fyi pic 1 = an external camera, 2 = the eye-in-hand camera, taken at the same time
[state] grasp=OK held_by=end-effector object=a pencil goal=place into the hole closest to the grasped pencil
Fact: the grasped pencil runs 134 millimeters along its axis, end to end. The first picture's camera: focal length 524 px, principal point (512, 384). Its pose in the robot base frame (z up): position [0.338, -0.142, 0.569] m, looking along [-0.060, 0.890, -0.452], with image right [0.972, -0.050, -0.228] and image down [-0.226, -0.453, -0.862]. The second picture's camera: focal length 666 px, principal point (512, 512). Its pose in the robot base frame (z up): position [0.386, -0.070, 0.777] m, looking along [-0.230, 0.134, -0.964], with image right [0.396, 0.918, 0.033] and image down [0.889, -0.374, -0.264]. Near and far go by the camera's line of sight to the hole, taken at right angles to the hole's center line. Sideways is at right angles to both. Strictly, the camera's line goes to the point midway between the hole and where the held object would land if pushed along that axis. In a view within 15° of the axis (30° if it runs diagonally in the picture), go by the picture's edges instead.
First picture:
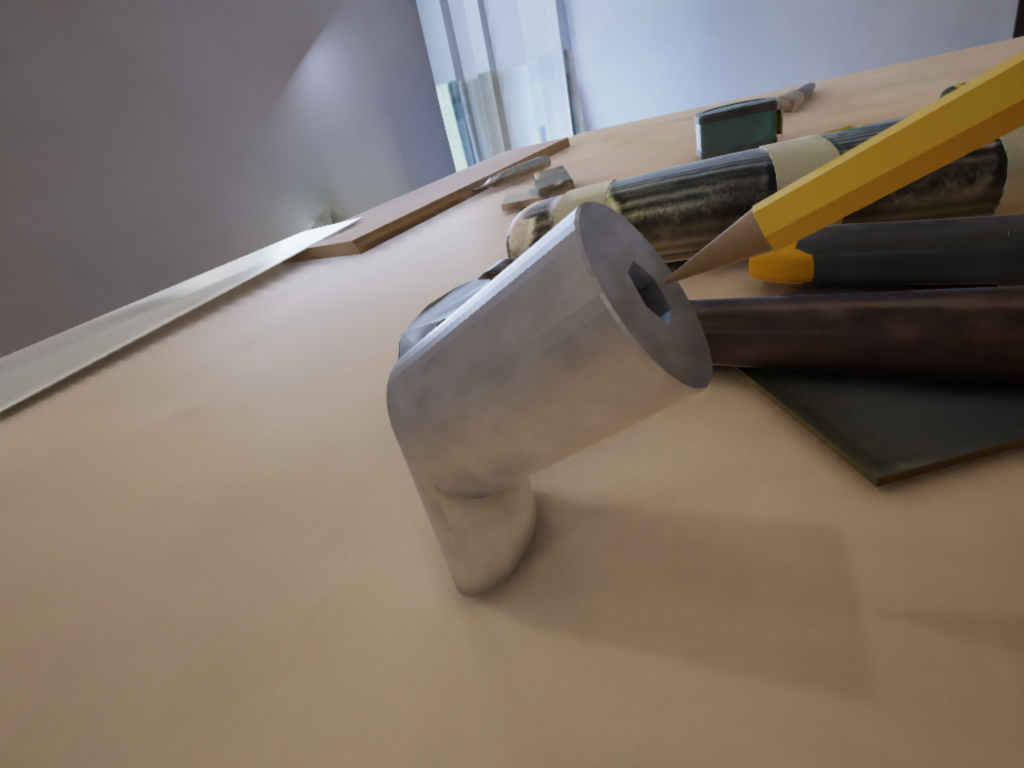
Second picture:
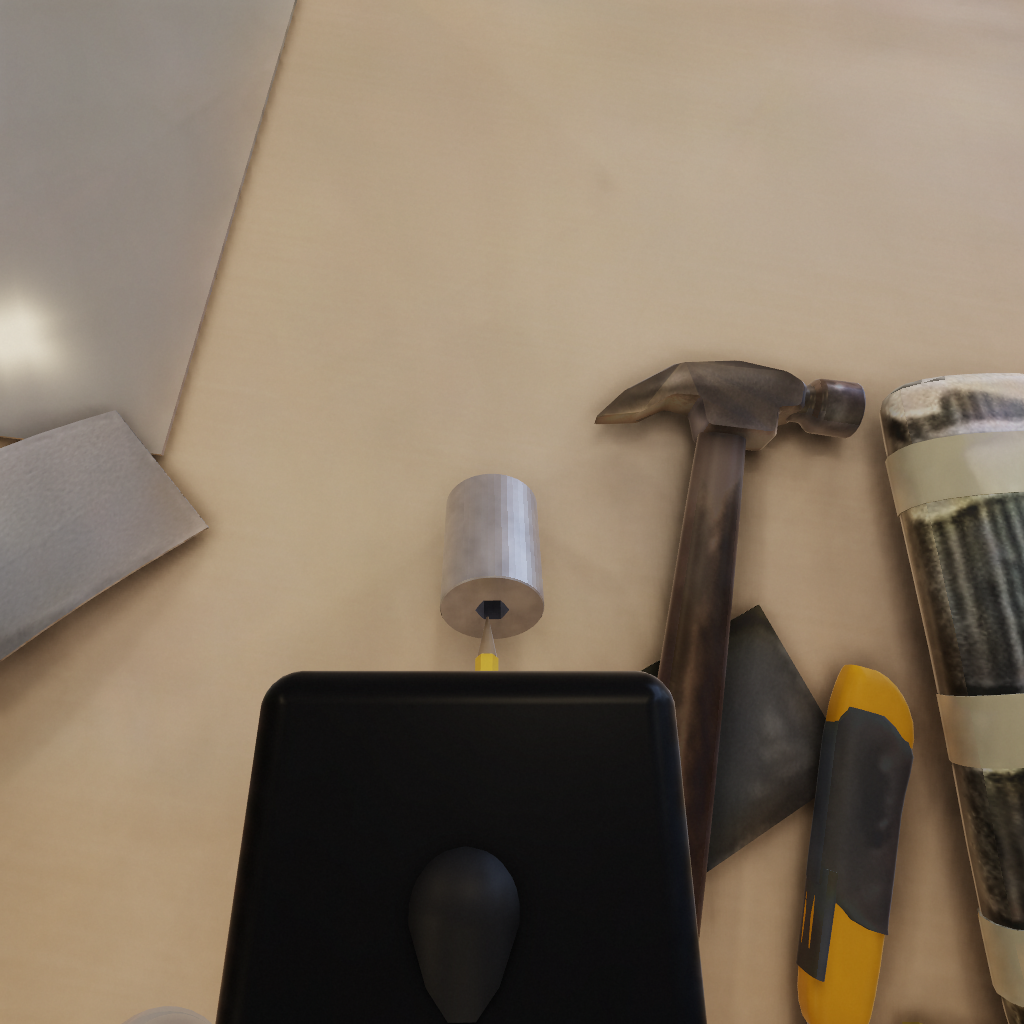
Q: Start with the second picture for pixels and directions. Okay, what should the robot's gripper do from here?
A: Tilt the pencil's tail end 5 degrees to the near side, pivoting on its leading end. Shift the pencil 2 mm right. Then push it straight in.
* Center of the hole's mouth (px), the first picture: (650, 291)
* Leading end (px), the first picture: (665, 282)
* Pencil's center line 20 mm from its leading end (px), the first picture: (791, 213)
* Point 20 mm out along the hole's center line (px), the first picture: (763, 217)
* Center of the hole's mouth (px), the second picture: (492, 610)
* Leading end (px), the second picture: (487, 617)
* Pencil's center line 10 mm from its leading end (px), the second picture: (487, 642)
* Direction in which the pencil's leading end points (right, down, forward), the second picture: [-0.01, -0.77, 0.64]
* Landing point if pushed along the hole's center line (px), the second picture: (487, 609)
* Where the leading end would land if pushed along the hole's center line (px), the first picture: (648, 293)
